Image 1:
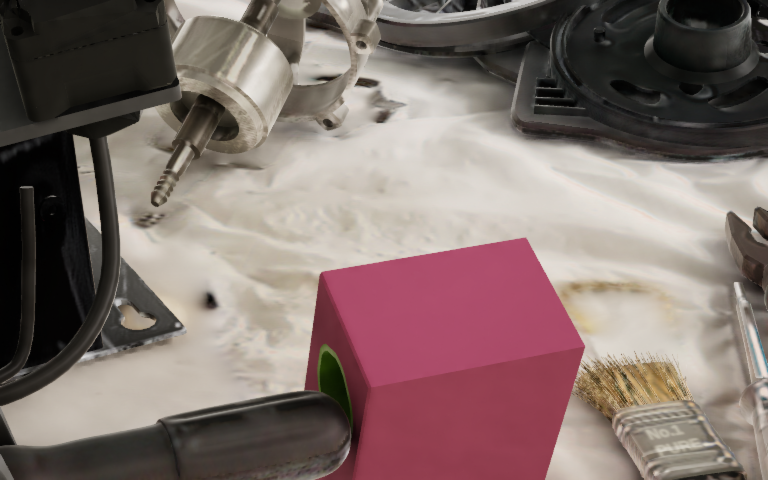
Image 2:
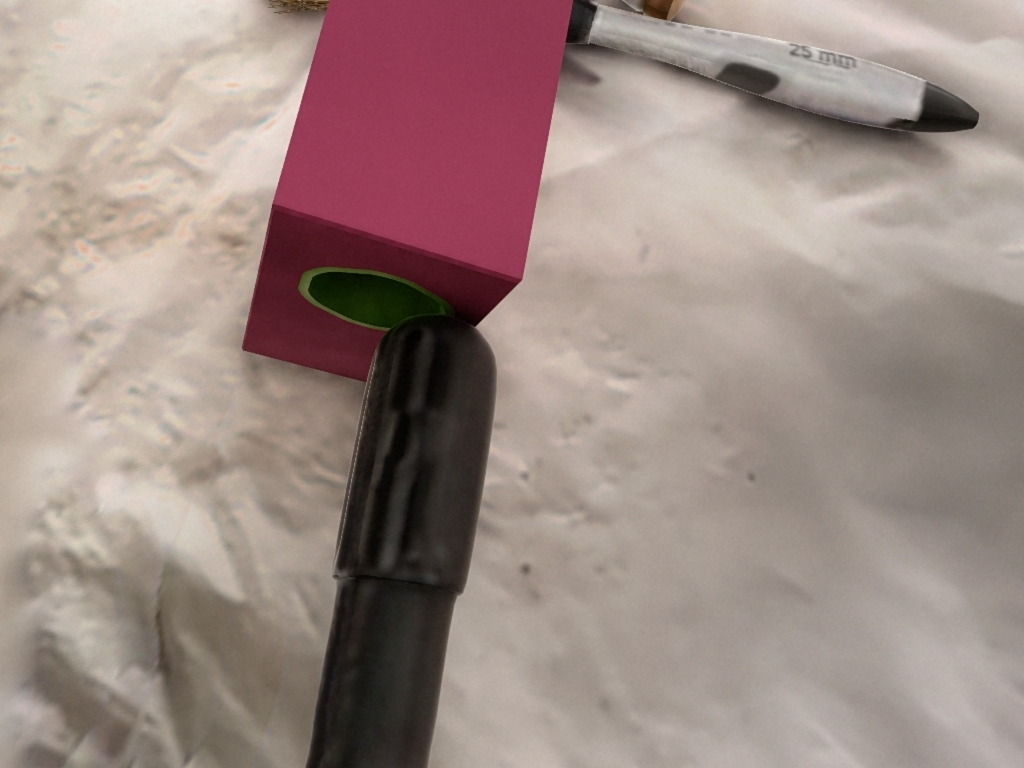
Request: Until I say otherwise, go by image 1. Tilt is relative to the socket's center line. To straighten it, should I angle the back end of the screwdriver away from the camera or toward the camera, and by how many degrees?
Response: Away from the camera, 3 degrees

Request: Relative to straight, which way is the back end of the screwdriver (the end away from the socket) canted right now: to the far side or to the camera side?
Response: Camera side

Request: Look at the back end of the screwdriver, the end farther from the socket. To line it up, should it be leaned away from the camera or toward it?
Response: Away

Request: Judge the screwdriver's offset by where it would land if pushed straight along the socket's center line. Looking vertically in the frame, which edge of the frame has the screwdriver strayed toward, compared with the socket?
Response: The bottom edge

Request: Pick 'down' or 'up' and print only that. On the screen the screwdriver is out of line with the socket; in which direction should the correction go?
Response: up

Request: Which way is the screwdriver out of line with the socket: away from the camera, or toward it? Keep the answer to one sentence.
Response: It is out of line toward the camera.

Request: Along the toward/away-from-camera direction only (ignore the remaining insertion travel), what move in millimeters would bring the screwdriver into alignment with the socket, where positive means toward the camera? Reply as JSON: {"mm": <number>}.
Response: {"mm": -8}

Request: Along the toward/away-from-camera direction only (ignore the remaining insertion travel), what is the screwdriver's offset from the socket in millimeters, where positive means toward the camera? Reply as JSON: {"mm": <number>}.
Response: {"mm": 8}
